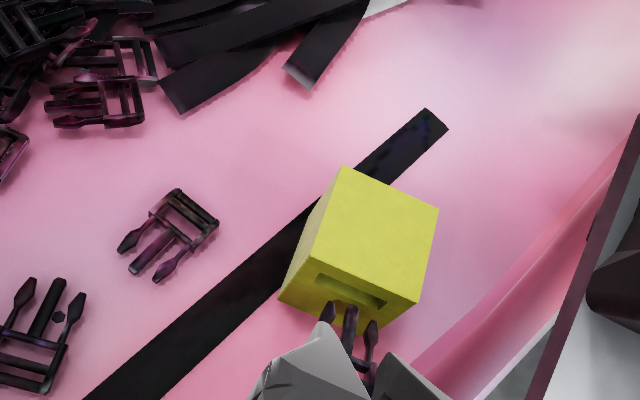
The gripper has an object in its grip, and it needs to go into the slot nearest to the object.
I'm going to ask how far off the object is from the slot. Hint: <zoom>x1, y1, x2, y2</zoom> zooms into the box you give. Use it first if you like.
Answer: <zoom>300, 260, 440, 400</zoom>
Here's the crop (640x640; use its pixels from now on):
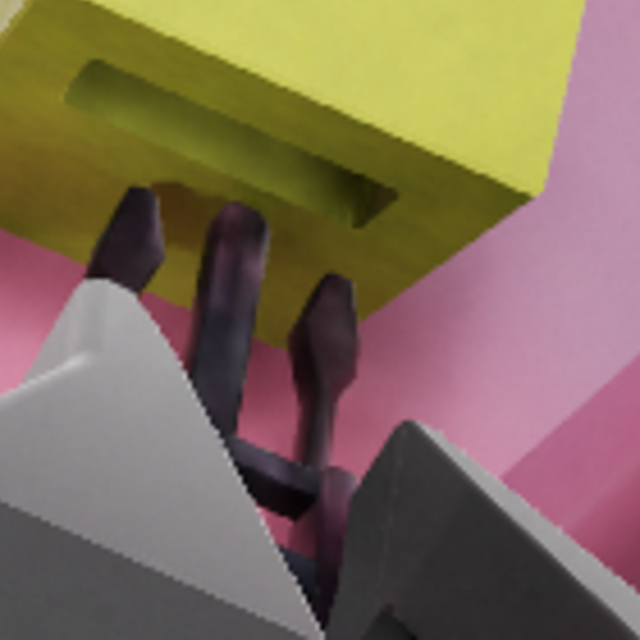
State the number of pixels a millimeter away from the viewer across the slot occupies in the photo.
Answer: 6.0
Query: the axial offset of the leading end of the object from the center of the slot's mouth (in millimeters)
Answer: 1.2
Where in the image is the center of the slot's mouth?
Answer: (228, 146)
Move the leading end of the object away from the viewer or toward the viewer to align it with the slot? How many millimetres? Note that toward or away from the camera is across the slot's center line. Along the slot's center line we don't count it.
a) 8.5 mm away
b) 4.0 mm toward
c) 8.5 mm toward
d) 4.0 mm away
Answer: c
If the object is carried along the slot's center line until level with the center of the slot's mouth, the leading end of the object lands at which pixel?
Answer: (245, 203)
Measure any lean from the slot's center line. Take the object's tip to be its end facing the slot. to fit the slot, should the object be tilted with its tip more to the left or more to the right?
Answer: right
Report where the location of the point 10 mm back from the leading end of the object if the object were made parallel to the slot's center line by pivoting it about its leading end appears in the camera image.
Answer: (206, 336)
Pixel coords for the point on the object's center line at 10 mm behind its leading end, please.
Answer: (222, 320)
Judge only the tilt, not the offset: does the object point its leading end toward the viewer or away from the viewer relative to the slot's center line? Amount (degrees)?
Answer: 16.1° away
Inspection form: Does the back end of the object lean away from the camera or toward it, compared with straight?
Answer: The back end leans 16.1° toward the camera.
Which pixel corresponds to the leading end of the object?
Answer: (241, 217)
